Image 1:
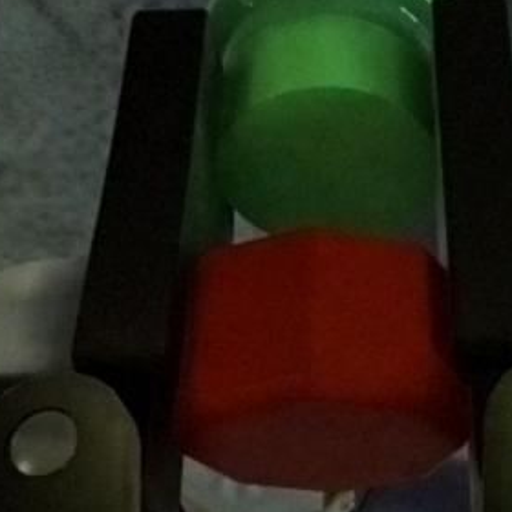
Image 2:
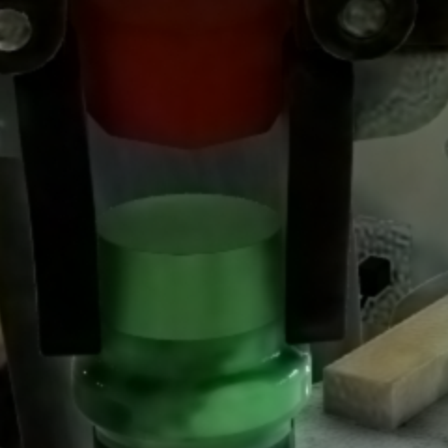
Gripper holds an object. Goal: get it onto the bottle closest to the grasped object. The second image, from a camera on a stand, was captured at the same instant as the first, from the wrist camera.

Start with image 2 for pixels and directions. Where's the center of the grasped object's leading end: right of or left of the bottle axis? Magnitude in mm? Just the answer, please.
left, 0.1 mm
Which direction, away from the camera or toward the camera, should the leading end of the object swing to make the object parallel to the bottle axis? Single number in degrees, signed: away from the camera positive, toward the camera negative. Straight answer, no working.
-14
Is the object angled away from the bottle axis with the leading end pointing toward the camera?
no
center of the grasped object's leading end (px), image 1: (323, 297)
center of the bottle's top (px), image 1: (328, 173)
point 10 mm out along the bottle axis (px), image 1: (326, 249)
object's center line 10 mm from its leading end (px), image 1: (322, 408)
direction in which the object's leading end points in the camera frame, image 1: [-0.02, -0.80, 0.59]
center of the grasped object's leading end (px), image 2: (183, 94)
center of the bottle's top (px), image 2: (188, 222)
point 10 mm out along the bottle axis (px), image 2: (185, 140)
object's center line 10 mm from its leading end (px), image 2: (182, 16)
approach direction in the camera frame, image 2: [-0.03, 0.93, 0.36]
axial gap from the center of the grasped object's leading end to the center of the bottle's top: 15.5 mm
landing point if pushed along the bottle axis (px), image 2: (188, 222)
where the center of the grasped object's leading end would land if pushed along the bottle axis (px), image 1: (327, 174)
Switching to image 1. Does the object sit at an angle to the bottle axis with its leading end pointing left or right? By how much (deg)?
left, 1 degree
